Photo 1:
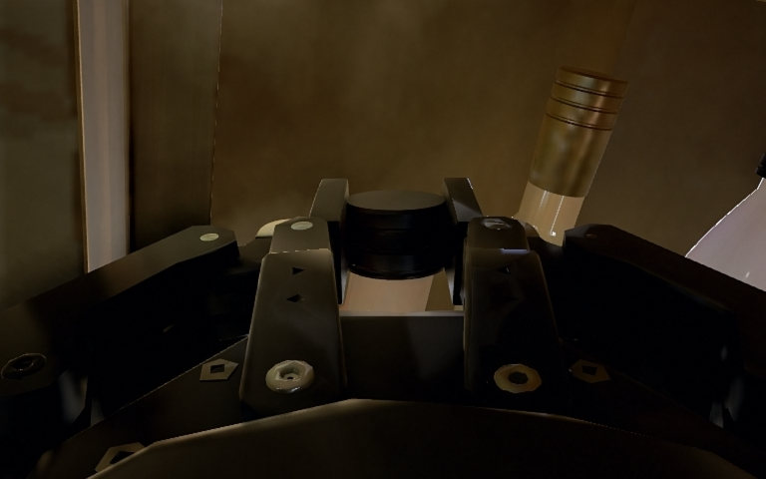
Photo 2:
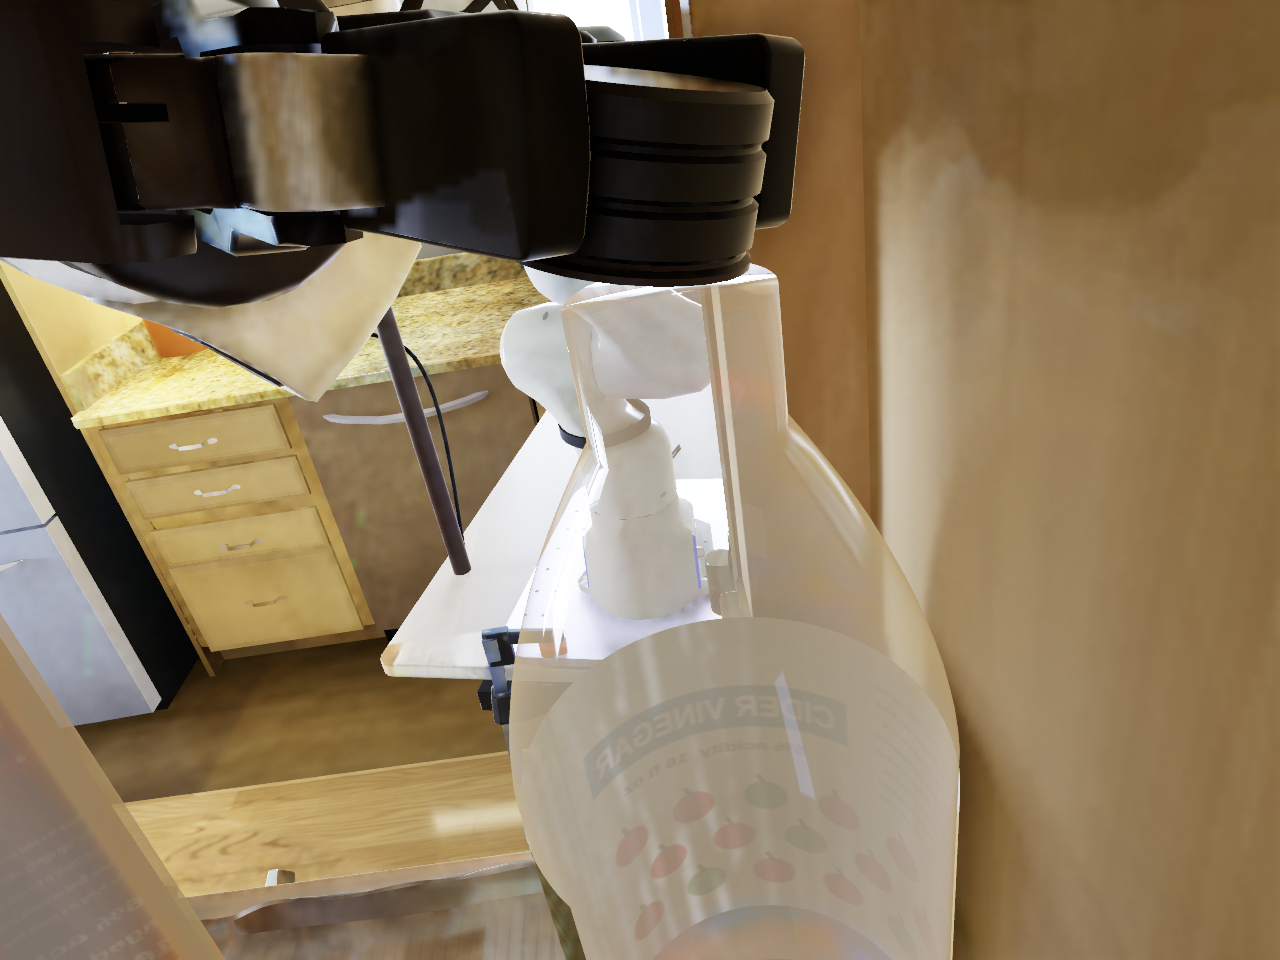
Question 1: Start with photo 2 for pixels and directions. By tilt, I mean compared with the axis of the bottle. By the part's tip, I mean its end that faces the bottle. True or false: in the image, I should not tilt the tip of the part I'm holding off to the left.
True
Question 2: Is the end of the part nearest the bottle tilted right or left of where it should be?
left
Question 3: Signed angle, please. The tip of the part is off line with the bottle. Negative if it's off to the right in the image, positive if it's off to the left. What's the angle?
14°
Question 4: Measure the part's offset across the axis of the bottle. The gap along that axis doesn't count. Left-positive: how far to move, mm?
-4.4 mm
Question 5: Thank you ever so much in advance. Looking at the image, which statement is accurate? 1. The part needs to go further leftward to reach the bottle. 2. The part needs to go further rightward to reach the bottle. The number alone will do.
2
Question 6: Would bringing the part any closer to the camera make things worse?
No
